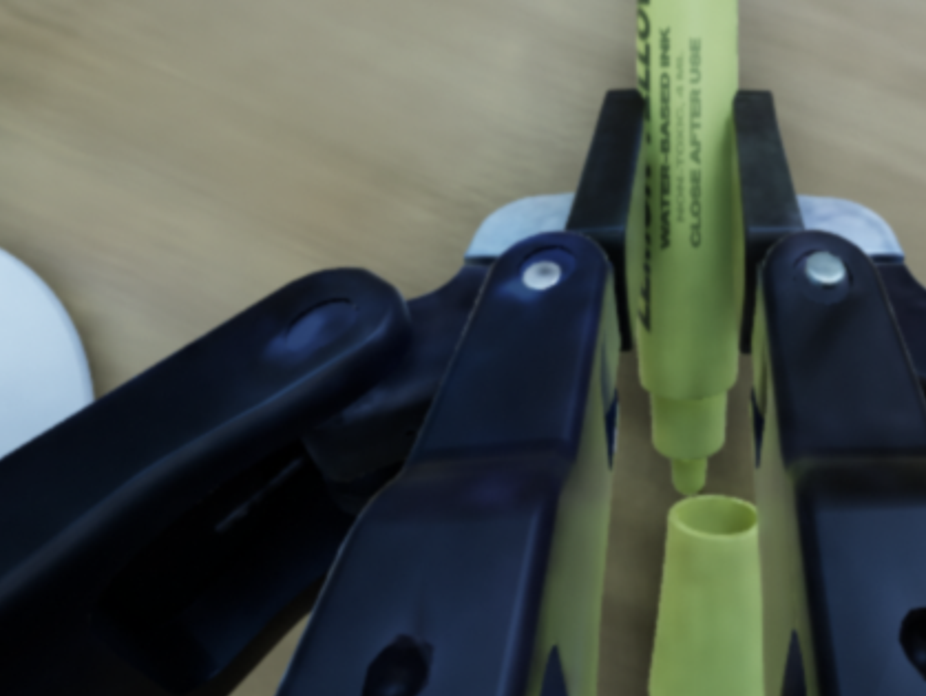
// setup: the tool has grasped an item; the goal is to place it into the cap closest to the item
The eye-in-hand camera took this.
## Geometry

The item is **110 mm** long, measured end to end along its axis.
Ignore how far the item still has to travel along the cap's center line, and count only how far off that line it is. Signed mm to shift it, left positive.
-4.8 mm
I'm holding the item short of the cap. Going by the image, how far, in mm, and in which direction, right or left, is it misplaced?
4.8 mm, left
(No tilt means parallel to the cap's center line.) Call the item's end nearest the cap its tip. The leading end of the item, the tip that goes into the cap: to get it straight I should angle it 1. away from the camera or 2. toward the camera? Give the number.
2
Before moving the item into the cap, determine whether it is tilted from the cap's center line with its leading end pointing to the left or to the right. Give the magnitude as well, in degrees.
Right, 3°
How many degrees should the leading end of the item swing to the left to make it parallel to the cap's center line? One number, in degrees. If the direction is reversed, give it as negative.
3
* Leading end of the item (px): (689, 496)
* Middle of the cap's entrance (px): (717, 515)
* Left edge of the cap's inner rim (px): (677, 512)
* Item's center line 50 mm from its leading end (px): (688, 191)
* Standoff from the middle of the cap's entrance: 2.5 mm
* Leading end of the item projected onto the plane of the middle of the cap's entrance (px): (688, 513)
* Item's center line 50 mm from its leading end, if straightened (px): (705, 191)
